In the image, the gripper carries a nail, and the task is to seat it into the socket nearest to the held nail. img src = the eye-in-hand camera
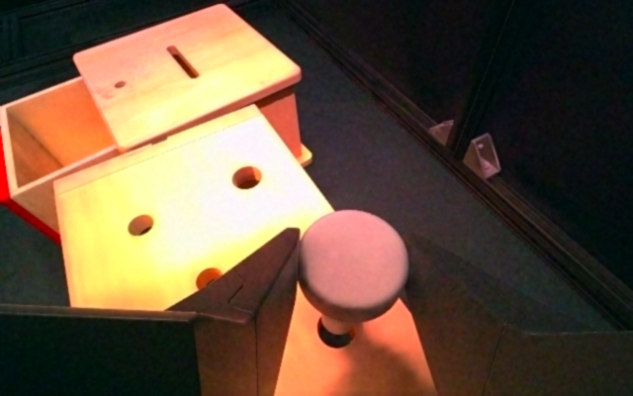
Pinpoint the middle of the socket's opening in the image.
x=336, y=327
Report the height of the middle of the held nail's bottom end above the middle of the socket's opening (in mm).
2.4 mm
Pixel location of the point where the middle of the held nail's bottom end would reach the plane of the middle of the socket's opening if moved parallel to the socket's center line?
x=338, y=319
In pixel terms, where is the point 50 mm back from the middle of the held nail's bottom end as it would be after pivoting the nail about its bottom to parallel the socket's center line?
x=338, y=262
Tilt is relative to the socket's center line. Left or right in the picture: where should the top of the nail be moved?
Left
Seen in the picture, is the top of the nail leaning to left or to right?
right
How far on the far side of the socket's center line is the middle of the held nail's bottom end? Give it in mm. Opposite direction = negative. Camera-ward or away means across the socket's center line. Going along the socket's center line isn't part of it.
3.5
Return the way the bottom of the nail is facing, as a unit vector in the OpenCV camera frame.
[-0.03, 0.60, 0.80]
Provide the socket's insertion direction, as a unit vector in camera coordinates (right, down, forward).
[0.05, 0.59, 0.80]
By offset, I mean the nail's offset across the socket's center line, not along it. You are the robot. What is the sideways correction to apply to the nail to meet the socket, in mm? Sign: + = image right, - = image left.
-0.7 mm
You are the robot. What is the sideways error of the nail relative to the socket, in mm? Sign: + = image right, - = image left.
+0.7 mm
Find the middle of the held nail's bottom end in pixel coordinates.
x=338, y=317
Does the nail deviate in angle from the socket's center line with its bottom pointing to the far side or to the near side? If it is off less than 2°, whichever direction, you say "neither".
neither
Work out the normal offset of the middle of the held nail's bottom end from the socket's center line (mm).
3.6 mm
